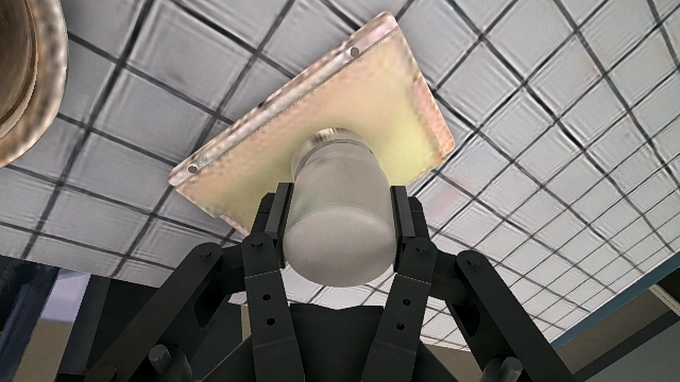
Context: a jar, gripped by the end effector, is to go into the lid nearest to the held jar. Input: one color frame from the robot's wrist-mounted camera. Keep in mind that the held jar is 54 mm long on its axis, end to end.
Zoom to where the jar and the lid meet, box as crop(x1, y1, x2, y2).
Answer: crop(240, 70, 450, 280)
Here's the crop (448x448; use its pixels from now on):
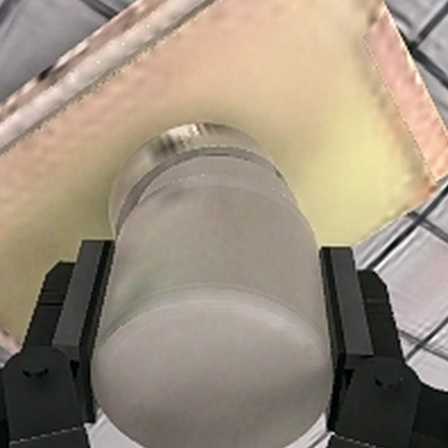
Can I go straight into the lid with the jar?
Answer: No. Swing the jar's tail end 15 degrees right and 6 degrees farther from the camera, pivoting on its leading end. Move the jar 3 mm left and 3 mm farther from the camera. Then slide it straight in.
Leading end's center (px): (218,229)
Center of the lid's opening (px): (206,226)
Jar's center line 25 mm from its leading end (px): (215,294)
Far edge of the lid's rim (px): (230,282)
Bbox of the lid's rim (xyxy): [124, 154, 284, 290]
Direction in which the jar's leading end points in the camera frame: [0.03, -0.61, 0.79]
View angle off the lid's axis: 38 degrees
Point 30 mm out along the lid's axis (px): (238,300)
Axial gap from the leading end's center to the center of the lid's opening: 8 mm
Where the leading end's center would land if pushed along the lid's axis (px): (210,212)
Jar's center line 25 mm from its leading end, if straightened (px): (247,293)
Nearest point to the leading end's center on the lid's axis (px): (213,243)
